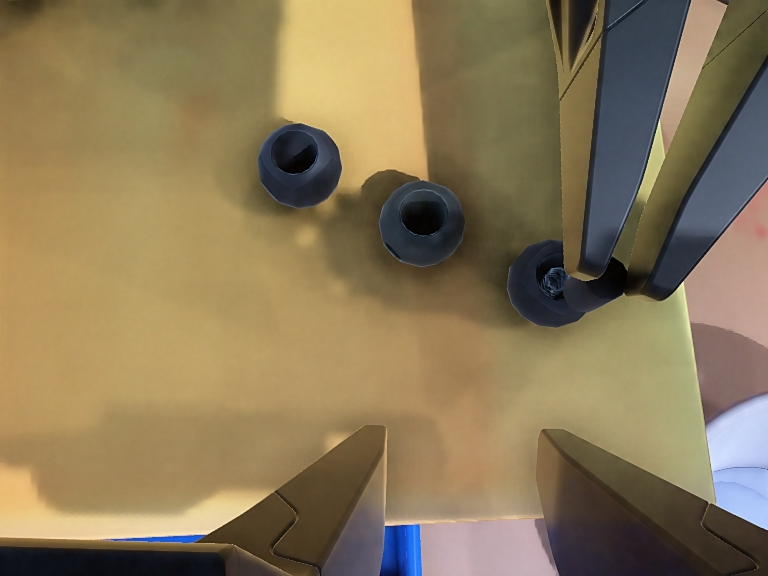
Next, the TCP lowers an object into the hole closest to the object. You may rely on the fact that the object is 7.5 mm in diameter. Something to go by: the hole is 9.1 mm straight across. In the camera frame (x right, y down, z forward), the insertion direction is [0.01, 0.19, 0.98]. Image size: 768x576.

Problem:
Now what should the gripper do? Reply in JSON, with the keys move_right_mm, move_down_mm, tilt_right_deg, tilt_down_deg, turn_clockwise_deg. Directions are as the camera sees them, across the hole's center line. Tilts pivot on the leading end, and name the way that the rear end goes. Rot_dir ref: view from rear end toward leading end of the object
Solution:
{"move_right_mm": -3.1, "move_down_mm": -3.7, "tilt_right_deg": -1, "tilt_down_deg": 2, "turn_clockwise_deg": 0}
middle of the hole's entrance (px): (561, 276)
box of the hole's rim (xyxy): [537, 253, 585, 299]
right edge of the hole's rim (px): (585, 276)
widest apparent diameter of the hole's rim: 48 px
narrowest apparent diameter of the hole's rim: 45 px
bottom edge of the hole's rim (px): (562, 299)
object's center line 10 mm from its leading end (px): (601, 280)
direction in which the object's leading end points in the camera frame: [0.00, 0.22, 0.98]
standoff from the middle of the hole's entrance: 3 mm
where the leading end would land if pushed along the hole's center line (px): (578, 295)
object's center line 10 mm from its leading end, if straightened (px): (600, 282)
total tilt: 2°
